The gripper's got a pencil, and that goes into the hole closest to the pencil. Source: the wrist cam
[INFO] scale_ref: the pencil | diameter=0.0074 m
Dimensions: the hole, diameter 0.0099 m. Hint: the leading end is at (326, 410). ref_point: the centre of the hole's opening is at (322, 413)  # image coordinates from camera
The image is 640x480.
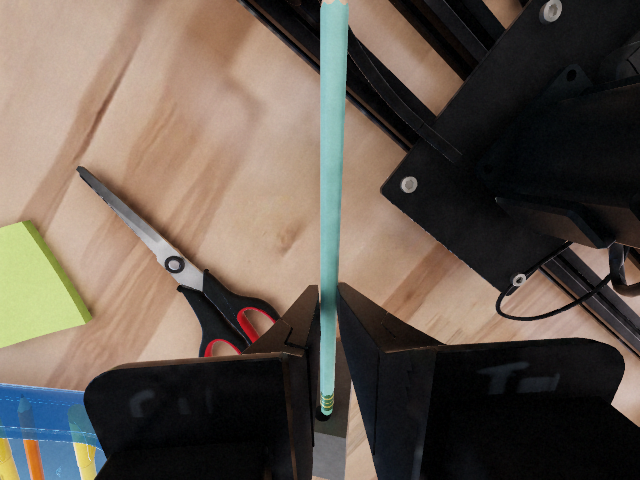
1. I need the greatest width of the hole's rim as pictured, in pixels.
17 px
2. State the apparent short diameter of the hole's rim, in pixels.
16 px
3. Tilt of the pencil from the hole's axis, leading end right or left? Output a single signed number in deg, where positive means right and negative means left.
0
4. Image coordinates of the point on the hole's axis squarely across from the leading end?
(322, 409)
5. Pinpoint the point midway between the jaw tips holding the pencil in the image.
(327, 297)
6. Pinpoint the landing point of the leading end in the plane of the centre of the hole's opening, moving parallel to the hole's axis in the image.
(326, 413)
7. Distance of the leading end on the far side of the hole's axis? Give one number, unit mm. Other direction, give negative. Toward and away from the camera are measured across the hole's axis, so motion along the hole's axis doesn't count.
-0.4
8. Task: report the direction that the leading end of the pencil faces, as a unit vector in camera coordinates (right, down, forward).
[0.00, 0.90, 0.44]
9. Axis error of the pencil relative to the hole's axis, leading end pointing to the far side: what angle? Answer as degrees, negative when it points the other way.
9
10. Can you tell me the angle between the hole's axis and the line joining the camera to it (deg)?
37°
